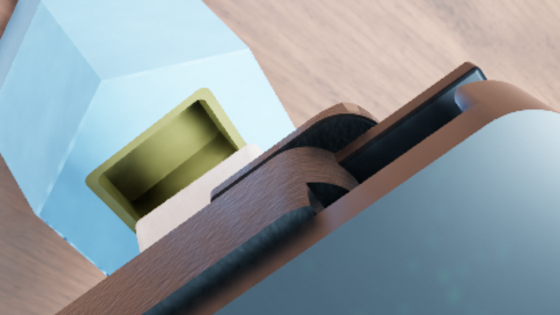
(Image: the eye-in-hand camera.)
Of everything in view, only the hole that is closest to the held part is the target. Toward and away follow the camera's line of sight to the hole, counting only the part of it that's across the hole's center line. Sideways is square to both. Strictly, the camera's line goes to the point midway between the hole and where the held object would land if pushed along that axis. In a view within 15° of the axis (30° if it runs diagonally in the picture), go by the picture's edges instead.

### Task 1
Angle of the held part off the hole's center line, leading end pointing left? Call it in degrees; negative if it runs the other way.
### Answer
-12

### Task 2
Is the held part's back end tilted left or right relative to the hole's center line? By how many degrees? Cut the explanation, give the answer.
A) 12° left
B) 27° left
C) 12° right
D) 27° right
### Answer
A

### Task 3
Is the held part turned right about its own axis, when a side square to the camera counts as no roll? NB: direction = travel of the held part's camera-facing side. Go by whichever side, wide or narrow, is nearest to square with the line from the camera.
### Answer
No

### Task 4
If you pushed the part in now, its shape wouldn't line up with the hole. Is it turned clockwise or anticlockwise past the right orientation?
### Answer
It's turned anticlockwise past it.

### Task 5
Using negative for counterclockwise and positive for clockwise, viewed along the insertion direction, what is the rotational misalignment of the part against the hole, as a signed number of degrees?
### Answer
-6°

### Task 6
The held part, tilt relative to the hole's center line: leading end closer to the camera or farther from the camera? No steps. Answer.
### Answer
Farther

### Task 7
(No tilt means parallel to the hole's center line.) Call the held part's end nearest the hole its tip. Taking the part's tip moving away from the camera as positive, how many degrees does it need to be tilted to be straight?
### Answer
-13°

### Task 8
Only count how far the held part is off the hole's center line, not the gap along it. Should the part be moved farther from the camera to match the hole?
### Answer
Yes

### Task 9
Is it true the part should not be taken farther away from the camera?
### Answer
No
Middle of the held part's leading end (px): (233, 225)
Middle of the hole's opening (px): (179, 174)
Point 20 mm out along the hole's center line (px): (217, 224)
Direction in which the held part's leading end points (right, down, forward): [-0.27, -0.61, 0.74]
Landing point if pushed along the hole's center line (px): (167, 141)
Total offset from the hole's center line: 11 mm
